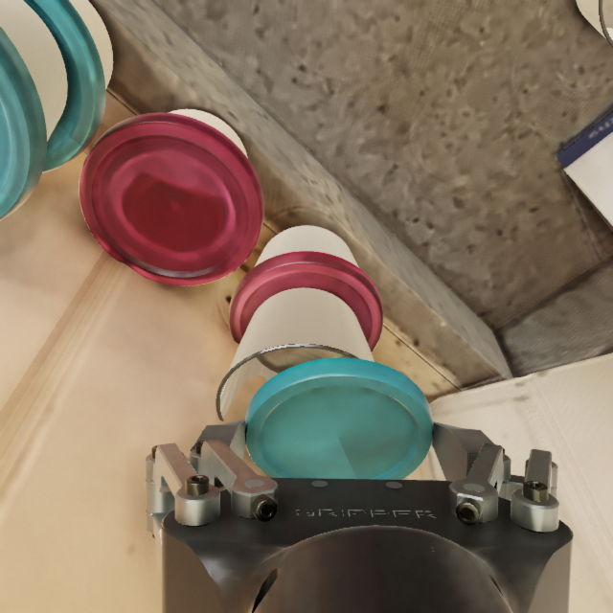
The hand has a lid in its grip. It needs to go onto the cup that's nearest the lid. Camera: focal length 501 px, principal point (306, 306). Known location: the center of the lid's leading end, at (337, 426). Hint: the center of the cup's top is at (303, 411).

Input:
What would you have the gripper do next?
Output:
Move the lid 15.1 mm left and 6.5 mm to the near side. Then slide it straight on.
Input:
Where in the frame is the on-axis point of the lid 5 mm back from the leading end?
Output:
(338, 435)
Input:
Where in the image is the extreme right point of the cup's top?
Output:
(391, 409)
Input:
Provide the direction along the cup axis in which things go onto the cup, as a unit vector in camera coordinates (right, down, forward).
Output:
[0.01, -0.60, 0.80]
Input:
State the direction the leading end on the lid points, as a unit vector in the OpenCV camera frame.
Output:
[0.01, -0.59, 0.81]
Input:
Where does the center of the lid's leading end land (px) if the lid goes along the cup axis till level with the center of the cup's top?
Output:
(337, 420)
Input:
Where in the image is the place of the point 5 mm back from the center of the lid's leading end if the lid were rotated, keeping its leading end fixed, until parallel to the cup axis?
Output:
(338, 435)
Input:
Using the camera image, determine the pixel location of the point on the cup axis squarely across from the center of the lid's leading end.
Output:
(303, 417)
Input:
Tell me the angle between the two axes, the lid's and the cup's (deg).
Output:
1°
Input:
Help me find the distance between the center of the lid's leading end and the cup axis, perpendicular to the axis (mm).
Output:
16.4 mm
